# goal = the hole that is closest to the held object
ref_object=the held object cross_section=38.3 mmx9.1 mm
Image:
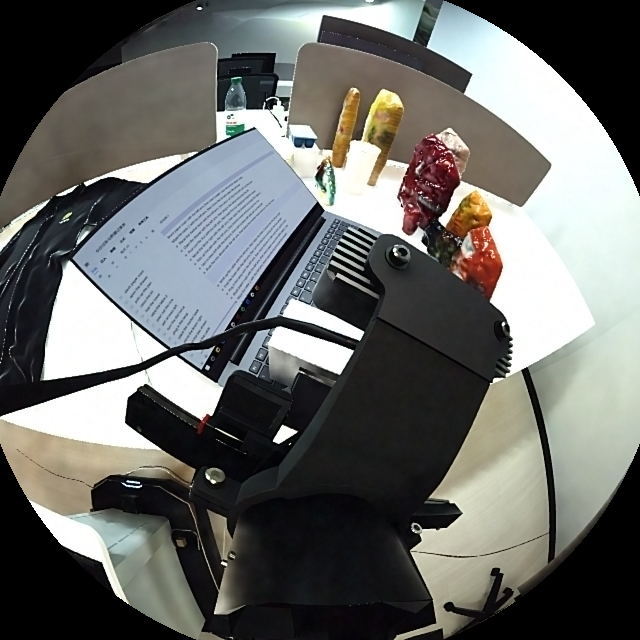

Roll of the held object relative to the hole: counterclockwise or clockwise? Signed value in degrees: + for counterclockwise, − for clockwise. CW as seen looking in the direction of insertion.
-9

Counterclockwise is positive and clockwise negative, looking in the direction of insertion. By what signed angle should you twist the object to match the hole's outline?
+9°

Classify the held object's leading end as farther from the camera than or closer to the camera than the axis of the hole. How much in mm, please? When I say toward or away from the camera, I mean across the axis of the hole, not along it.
Hard to tell from this view: probably between 10 mm closer and 2 mm farther. A closer look or another angle would help.

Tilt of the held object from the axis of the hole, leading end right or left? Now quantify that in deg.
Left, 1 deg

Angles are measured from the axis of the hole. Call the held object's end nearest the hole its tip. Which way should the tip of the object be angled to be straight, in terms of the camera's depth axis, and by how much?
Toward the camera, 7°

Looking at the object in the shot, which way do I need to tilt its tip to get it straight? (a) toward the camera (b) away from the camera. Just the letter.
a
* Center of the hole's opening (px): [322, 377]
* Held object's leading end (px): [319, 383]
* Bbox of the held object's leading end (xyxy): [295, 370, 344, 395]
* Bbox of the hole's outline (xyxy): [298, 366, 346, 388]
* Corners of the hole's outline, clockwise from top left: [299, 366], [346, 385], [343, 388], [298, 370]
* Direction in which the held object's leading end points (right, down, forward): [0.31, -0.73, 0.61]
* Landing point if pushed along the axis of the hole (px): [322, 376]
